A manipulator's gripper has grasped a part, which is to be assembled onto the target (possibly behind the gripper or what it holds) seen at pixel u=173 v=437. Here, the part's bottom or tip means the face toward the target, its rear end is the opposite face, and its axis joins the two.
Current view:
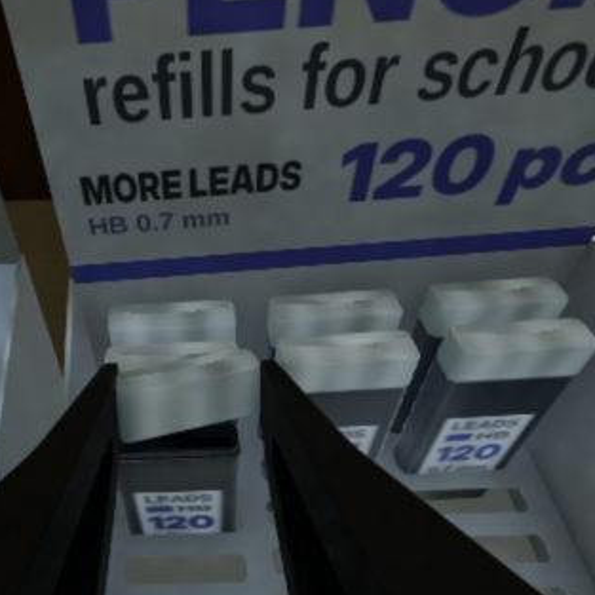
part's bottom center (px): (190, 416)
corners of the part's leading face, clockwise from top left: (116, 419), (249, 391), (264, 413), (121, 446)
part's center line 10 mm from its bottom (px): (188, 376)
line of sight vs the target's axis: 27°
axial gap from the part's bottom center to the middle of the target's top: 12.2 mm
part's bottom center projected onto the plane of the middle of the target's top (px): (191, 443)
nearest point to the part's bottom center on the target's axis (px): (170, 410)

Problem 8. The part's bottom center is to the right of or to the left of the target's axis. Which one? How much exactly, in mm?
right, 4.3 mm

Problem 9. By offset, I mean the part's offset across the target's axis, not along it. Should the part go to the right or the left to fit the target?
It should go to the left.

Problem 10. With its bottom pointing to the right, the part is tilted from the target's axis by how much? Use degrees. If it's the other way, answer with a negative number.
-2

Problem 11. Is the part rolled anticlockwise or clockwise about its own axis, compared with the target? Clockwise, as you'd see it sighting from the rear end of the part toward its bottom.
anticlockwise

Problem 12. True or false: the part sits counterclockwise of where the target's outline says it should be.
True.

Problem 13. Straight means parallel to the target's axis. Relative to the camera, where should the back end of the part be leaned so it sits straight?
Toward the camera

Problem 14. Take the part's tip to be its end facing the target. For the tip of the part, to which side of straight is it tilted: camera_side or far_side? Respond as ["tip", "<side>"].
["tip", "camera_side"]

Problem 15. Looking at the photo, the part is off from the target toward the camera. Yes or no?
Yes

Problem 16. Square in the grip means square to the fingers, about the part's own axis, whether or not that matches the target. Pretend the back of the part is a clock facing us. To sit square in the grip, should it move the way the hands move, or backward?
It should move the way the hands move, 16°.

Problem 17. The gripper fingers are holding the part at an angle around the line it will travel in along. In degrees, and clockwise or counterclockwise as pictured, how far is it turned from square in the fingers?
16 degrees, counterclockwise
